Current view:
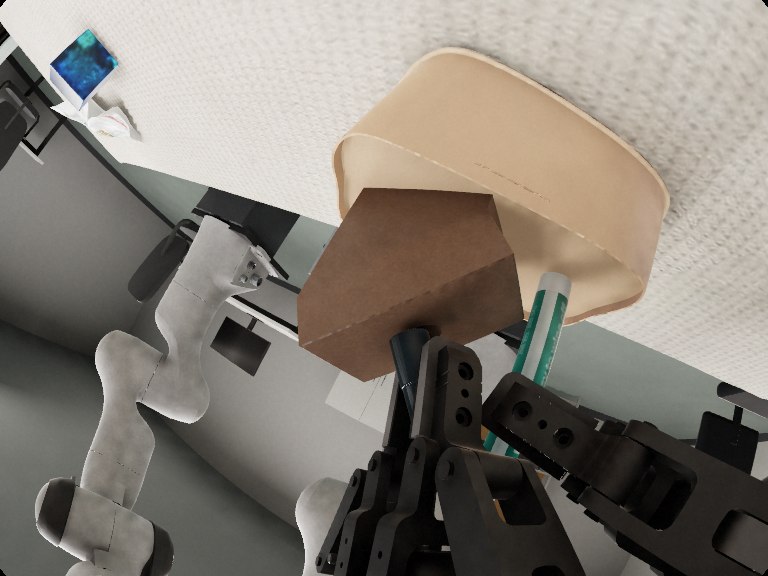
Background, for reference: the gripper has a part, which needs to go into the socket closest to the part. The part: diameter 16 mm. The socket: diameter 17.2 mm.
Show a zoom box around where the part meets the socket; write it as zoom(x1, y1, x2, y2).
zoom(370, 290, 500, 420)
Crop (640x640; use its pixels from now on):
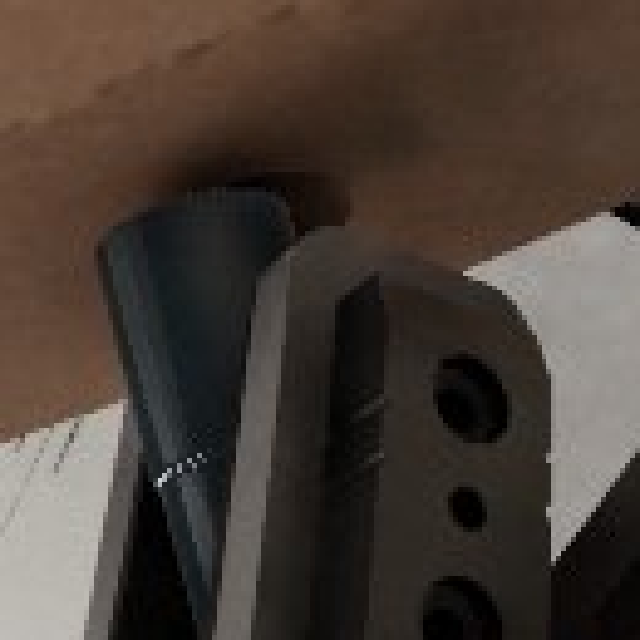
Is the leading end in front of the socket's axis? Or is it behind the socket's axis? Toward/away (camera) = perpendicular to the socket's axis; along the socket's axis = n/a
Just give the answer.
in front
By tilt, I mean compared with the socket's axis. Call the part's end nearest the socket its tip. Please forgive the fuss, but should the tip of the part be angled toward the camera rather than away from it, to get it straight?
No
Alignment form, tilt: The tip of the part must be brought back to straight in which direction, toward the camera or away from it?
The tip must be brought back 7° away from the camera.
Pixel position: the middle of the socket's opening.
(256, 227)
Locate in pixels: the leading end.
(189, 232)
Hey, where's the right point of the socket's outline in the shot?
(354, 199)
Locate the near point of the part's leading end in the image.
(178, 196)
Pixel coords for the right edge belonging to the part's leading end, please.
(286, 204)
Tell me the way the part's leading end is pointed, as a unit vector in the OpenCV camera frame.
[-0.22, -0.84, 0.50]
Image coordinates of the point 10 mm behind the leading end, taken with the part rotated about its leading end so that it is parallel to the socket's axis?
(218, 343)
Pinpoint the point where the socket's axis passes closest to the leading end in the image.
(265, 258)
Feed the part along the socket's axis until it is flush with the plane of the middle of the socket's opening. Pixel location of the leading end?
(181, 199)
